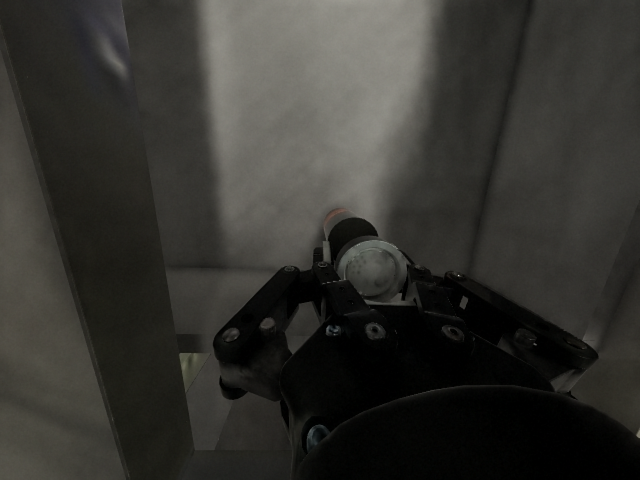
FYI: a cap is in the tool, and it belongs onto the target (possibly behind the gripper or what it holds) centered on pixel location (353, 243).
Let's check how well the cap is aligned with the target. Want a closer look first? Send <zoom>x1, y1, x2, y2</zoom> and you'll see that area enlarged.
<zoom>280, 180, 420, 320</zoom>
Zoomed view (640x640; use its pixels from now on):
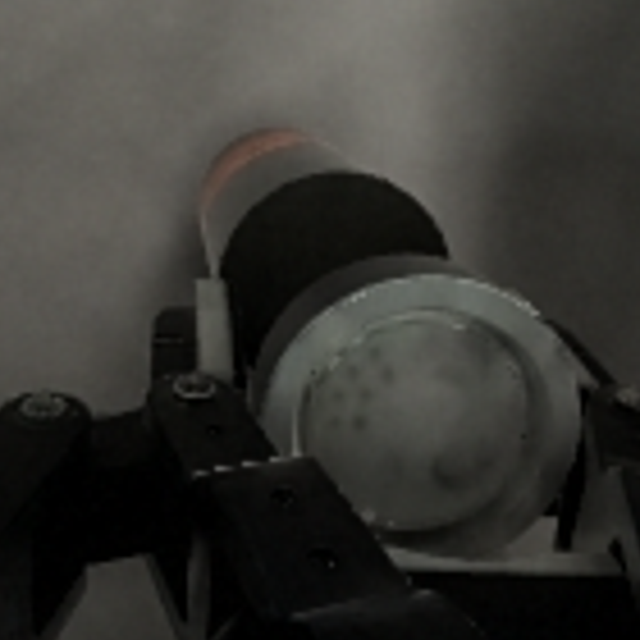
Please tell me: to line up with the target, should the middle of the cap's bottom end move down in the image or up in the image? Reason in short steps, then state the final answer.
Leading end at (396, 395), target at (334, 288)
Gap along the axis ≈ 33.6 mm
Pushed straight on, it lands at (351, 323)
Its miss has a component of 35.0 px down in the image
Scale that way ≈ 5.6 px/mm
Offset = 35.0 / 5.6 = 6.2 mm
Answer: up
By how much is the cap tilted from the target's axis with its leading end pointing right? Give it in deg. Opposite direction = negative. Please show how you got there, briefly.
Leading end at (396, 395)
10 mm back along its center line: (415, 425)
If it were straight, that would be at (415, 425)
The difference has a component of 0.0 px left
At about 7.78 px/mm, that's 0.0 / 7.78 = 0.0 mm
Its back end leans asin(0.0 / 10) = 0° that way
Answer: 0
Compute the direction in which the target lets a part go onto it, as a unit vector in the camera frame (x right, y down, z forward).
[-0.02, -0.25, 0.97]
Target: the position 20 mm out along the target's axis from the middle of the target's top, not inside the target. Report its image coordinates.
(357, 323)
